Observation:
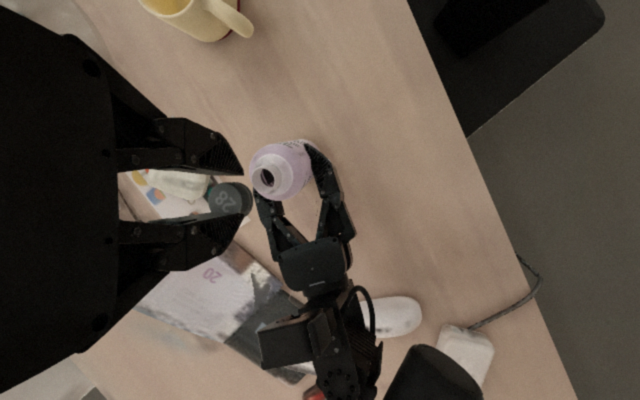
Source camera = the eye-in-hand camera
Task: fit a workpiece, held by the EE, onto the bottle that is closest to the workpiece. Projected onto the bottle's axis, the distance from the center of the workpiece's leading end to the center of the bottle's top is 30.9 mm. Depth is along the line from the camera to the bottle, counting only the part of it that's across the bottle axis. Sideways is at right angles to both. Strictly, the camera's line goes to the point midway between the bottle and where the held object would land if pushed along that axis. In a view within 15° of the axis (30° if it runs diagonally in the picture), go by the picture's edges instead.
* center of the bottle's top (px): x=263, y=180
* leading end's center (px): x=236, y=200
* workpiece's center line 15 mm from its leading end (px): x=226, y=201
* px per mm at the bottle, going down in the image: 1.1
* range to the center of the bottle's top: 23.0 cm
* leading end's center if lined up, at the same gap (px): x=249, y=187
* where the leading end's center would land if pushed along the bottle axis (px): x=252, y=191
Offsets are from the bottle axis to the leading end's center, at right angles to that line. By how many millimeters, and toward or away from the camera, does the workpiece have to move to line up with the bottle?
16 mm toward the camera.
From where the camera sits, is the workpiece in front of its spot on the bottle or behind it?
behind
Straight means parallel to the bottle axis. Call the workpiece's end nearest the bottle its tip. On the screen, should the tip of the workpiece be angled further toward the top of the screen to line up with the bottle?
Yes
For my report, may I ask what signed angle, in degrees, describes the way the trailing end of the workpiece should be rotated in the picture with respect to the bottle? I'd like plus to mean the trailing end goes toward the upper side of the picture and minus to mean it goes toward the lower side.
-14°
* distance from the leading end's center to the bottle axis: 16 mm
